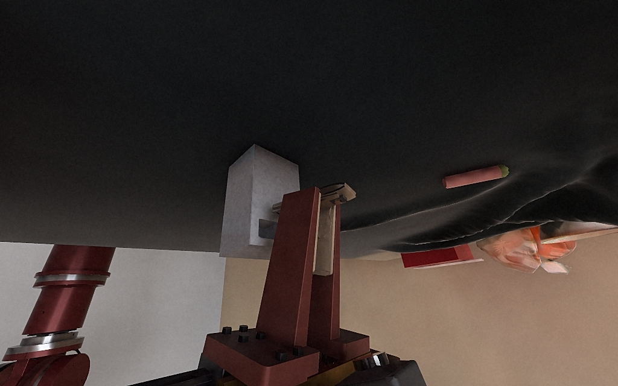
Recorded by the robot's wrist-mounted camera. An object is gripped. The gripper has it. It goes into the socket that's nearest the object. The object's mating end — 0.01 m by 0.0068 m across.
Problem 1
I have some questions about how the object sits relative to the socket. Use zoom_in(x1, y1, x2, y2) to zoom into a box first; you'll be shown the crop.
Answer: zoom_in(220, 160, 320, 260)
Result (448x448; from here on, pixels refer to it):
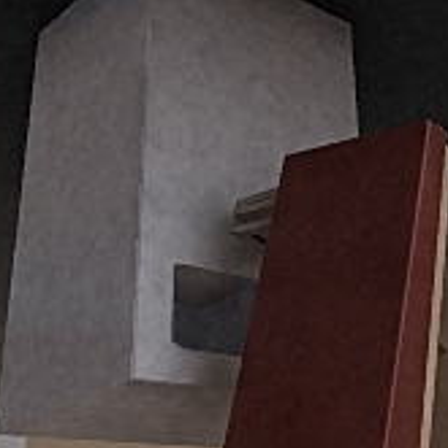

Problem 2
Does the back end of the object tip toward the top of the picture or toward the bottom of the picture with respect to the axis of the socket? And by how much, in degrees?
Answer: Down, 9 degrees

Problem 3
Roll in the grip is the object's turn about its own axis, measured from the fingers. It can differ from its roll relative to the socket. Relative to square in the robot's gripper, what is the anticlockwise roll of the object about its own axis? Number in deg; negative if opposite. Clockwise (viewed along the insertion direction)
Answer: -6

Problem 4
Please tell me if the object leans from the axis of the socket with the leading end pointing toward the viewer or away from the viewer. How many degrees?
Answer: Toward, 1 degree

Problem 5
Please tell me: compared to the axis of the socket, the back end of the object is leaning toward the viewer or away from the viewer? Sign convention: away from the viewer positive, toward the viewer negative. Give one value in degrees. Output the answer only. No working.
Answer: 1

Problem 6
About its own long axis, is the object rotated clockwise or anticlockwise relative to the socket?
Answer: Clockwise

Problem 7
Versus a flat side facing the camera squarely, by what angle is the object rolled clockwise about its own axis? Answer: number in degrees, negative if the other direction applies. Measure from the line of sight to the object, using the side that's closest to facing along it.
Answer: 34

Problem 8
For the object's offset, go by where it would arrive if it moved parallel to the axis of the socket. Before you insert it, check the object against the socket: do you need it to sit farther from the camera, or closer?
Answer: Closer

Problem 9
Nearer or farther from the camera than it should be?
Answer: farther
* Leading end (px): (254, 230)
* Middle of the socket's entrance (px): (218, 311)
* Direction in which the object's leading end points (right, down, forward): [-0.77, 0.23, 0.59]

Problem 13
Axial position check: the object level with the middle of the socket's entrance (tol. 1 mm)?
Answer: No
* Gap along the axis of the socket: 0.5 cm
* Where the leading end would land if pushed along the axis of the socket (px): (236, 239)
